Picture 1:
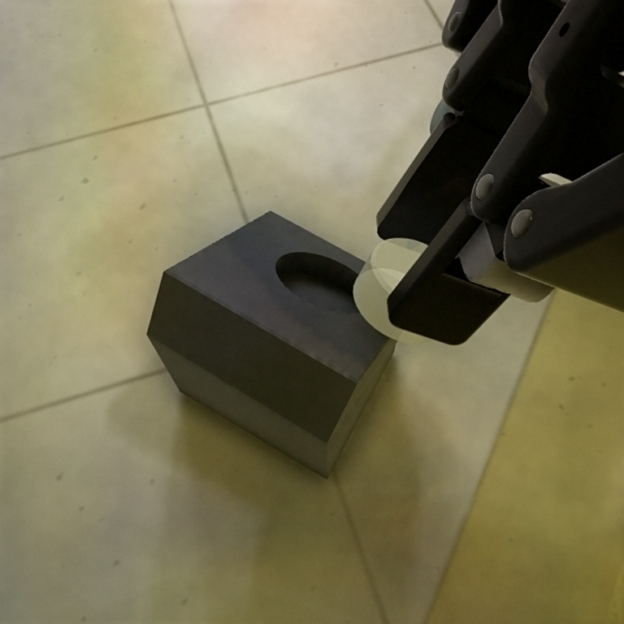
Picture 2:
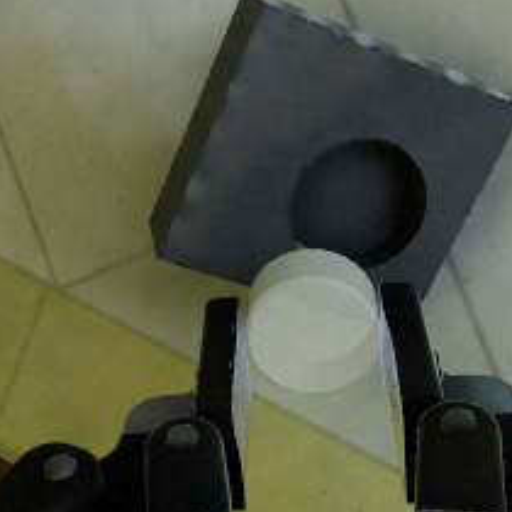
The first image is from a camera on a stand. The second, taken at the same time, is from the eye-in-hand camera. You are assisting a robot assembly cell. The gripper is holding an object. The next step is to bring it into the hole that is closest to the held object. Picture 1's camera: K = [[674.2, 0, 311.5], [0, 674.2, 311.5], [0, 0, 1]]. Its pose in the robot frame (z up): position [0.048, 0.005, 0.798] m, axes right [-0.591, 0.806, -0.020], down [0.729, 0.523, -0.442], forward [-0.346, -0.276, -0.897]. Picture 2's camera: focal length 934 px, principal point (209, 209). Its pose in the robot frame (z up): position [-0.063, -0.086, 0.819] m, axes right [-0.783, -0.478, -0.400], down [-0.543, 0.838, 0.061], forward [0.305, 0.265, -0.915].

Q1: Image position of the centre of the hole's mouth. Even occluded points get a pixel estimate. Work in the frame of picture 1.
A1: (325, 281)
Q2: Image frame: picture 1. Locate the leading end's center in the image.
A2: (398, 304)
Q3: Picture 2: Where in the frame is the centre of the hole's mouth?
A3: (357, 207)
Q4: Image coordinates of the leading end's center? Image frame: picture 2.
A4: (311, 307)
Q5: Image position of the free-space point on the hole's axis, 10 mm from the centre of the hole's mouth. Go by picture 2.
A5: (372, 225)
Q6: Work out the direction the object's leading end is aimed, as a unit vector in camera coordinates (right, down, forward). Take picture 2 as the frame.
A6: [0.09, -0.39, 0.92]
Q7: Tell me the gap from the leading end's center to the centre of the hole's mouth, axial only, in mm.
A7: 6.1 mm
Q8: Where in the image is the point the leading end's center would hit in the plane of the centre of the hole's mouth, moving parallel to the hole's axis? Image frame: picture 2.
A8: (304, 293)
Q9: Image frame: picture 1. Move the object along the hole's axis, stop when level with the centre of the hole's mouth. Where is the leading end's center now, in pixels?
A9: (390, 321)
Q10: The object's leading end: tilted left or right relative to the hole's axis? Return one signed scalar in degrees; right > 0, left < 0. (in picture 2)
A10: 13
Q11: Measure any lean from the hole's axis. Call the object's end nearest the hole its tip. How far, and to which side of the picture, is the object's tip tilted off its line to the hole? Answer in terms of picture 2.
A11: 13° to the right
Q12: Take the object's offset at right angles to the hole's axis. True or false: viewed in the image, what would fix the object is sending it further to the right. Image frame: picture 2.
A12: True
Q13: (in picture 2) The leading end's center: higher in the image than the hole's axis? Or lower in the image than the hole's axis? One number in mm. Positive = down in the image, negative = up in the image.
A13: 19.5
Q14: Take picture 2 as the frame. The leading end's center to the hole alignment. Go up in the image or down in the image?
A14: up
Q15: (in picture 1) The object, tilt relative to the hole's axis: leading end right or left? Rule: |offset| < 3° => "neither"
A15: left
